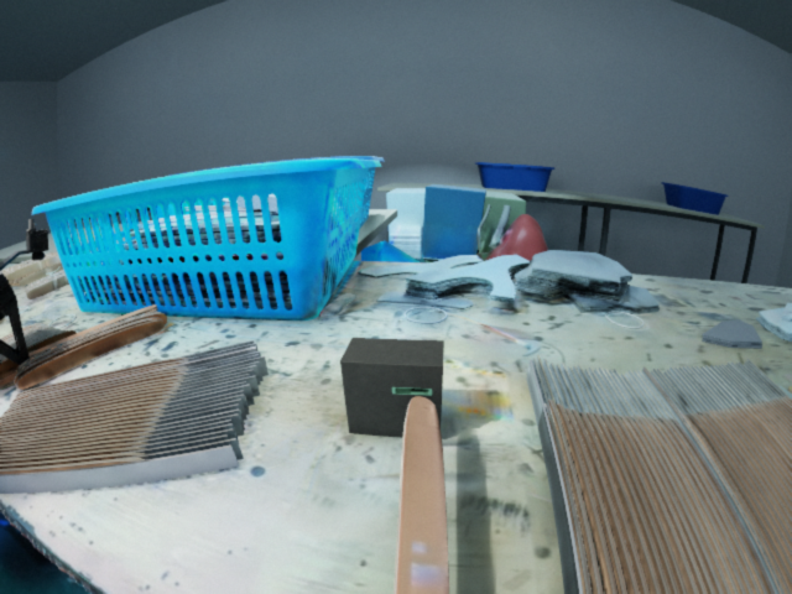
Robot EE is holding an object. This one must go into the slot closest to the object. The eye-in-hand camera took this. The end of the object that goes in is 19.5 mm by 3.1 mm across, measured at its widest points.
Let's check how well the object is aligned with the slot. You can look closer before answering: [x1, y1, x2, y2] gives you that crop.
[360, 380, 500, 520]
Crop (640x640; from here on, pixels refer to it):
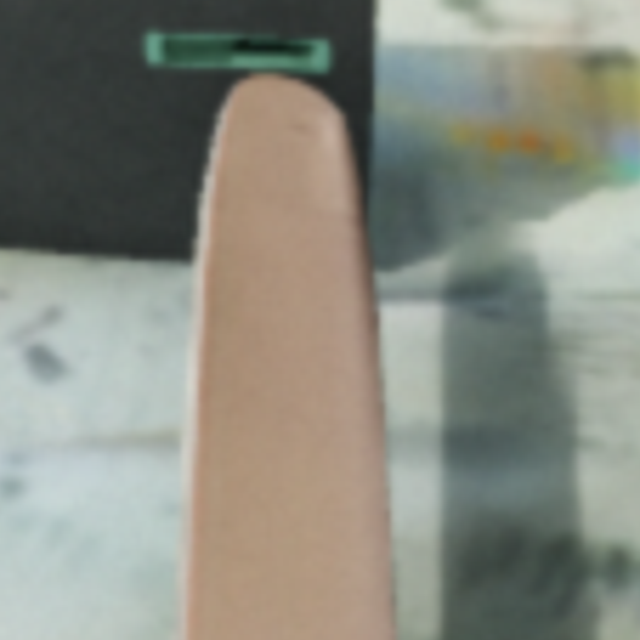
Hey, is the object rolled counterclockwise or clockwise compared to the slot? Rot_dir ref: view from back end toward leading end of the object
clockwise
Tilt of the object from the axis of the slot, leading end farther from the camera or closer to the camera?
closer
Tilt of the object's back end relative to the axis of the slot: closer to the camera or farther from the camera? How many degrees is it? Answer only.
4 degrees farther
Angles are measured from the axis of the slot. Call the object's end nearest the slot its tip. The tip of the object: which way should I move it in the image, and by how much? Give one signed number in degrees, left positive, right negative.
-5°
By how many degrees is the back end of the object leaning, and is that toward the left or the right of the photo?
5°, toward the right.
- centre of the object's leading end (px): [284, 87]
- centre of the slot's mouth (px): [237, 52]
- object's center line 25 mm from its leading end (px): [287, 223]
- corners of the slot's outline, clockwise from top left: [160, 35], [314, 42], [314, 68], [161, 61]
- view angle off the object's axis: 41 degrees
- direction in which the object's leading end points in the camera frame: [0.05, -0.42, 0.91]
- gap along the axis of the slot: 8 mm
